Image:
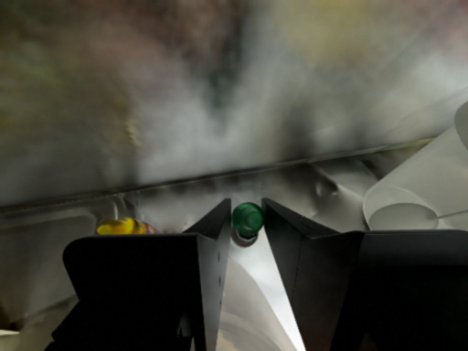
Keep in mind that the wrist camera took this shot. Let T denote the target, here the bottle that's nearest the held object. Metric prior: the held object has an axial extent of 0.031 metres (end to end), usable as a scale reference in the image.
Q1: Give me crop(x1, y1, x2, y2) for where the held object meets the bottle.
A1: crop(190, 170, 290, 270)
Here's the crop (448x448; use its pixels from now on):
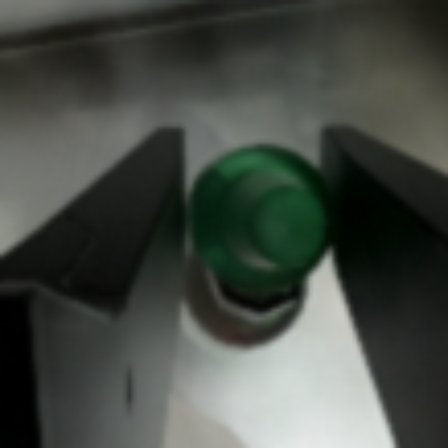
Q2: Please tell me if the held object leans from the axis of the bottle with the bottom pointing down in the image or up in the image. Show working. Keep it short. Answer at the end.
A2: Bottom at (251, 213)
30 mm back along its center line: (274, 221)
If it were straight, that would be at (273, 152)
The difference has a component of 67.5 px down in the image
At about 8.67 px/mm, that's 67.5 / 8.67 = 7.8 mm
Its top leans asin(7.8 / 30) = 15° that way, so its bottom points up in the image
Answer: Up
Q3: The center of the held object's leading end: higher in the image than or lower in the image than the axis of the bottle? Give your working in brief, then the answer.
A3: Bottom at (251, 213), bottle at (258, 259)
Gap along the axis ≈ 5.9 mm
Pushed straight on, it lands at (248, 221)
Its miss has a component of 38.1 px up in the image
Scale that way ≈ 6.47 px/mm
Offset = 38.1 / 6.47 = 5.9 mm
Answer: Higher
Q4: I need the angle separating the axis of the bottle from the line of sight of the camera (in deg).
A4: 11
